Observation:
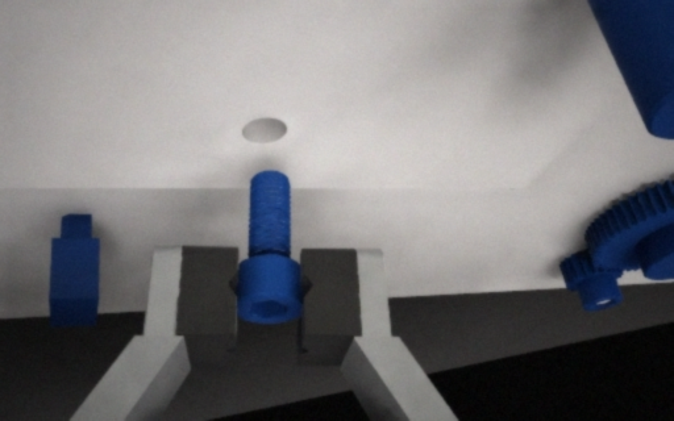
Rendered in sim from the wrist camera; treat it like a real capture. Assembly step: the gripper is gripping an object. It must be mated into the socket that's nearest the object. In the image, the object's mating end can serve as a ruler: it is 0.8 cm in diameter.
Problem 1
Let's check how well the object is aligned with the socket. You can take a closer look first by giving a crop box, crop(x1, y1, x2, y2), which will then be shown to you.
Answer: crop(80, 80, 390, 390)
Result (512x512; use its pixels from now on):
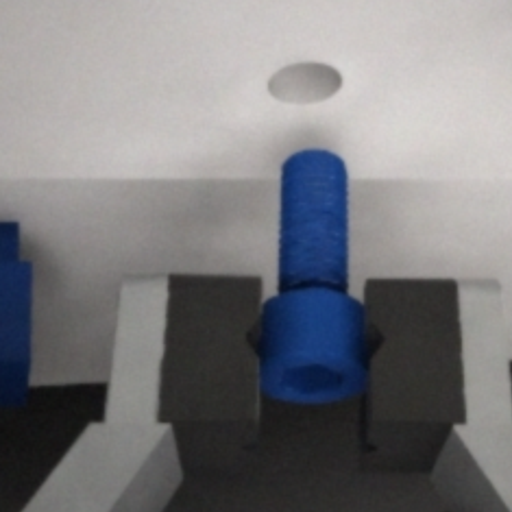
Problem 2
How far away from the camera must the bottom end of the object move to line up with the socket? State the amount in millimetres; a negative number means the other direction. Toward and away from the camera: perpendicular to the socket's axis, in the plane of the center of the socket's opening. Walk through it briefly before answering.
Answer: Leading end at (314, 169), socket at (305, 85)
Gap along the axis ≈ 10.4 mm
Pushed straight in, it lands at (305, 99)
Its miss has a component of 13.7 px away from the camera
Scale that way ≈ 4.58 px/mm
Offset = 13.7 / 4.58 = 3.0 mm
Answer: -3.0
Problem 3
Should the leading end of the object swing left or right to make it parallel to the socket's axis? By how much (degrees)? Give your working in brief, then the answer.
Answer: Leading end at (314, 169)
20 mm back along its center line: (312, 313)
If it were straight, that would be at (334, 319)
The difference has a component of 20.4 px left
At about 8.91 px/mm, that's 20.4 / 8.91 = 2.3 mm
Its rear end leans asin(2.3 / 20) = 7° that way, so its leading end points right
Answer: left, 7°
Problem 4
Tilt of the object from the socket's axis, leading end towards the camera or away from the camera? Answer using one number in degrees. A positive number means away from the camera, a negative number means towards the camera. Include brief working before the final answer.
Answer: Leading end at (314, 169)
20 mm back along its center line: (312, 313)
If it were straight, that would be at (334, 319)
The difference has a component of 7.2 px towards the camera
At about 3.47 px/mm, that's 7.2 / 3.47 = 2.1 mm
Its rear end leans asin(2.1 / 20) = 6° that way, so its leading end points away from the camera
Answer: 6
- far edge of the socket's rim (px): (307, 105)
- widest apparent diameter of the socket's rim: 73 px
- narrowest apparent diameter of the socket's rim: 42 px
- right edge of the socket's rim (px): (341, 81)
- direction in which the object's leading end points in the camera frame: [-0.05, -0.83, 0.56]
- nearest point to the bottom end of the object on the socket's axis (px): (314, 156)
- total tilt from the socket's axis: 9°
